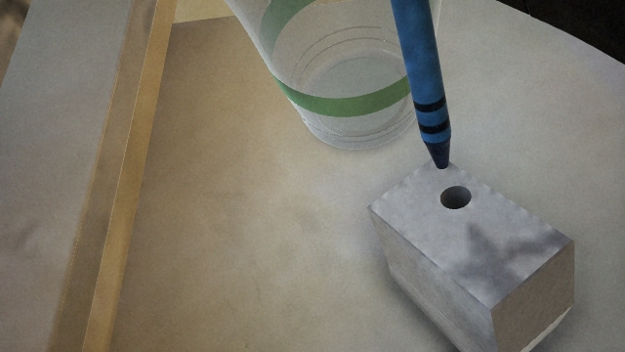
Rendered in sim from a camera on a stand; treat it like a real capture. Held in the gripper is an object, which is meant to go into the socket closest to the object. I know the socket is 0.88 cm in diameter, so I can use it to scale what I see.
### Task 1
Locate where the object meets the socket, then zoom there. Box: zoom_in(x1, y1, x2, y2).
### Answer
zoom_in(350, 50, 540, 240)
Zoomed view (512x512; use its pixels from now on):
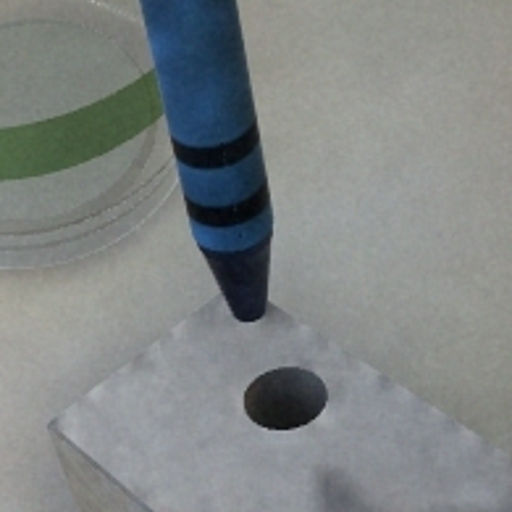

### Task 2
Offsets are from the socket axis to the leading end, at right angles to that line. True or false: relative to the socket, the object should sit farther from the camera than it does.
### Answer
False

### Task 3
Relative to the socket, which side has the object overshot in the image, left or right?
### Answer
Left

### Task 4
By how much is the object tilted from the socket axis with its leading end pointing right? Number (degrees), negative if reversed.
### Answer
-1
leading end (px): [250, 312]
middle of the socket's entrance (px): [284, 398]
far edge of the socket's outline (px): [278, 368]
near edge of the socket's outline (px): [291, 429]
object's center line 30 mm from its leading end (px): [203, 78]
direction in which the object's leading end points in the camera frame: [0.30, 0.67, 0.68]
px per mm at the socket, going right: 9.7
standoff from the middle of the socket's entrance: 11.6 mm
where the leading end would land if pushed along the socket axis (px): [266, 387]
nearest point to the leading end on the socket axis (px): [268, 322]
